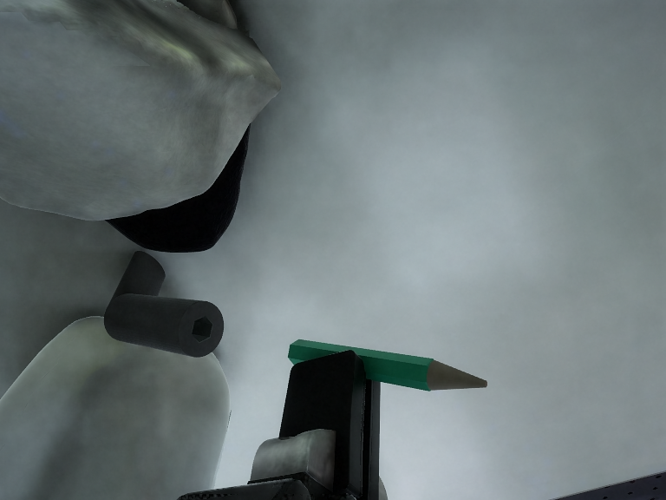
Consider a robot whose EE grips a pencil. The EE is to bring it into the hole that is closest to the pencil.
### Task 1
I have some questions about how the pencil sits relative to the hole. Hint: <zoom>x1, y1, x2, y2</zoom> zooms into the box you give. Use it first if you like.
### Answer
<zoom>190, 250, 370, 430</zoom>
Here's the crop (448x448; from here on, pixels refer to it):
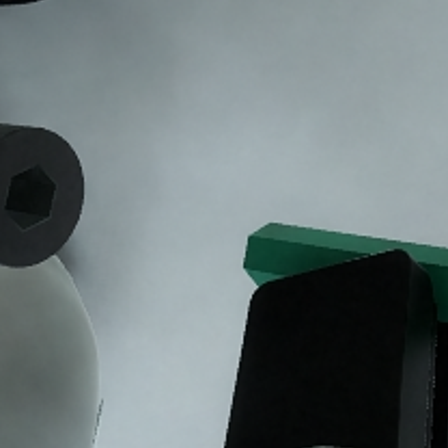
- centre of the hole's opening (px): (30, 197)
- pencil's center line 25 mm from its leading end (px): (421, 281)
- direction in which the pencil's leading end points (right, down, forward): [-0.80, 0.01, 0.60]
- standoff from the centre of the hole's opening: 34.8 mm
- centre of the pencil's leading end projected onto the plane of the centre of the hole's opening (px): (86, 223)
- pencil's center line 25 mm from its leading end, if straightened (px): (421, 281)

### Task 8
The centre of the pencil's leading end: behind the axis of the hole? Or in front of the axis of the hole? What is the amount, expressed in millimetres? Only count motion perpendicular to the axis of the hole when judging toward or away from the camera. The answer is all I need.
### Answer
behind, 11.0 mm

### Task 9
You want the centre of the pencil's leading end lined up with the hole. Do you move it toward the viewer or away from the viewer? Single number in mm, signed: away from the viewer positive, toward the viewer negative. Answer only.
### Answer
-11.0

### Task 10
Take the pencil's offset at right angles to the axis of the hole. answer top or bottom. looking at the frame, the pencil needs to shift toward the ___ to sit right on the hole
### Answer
top
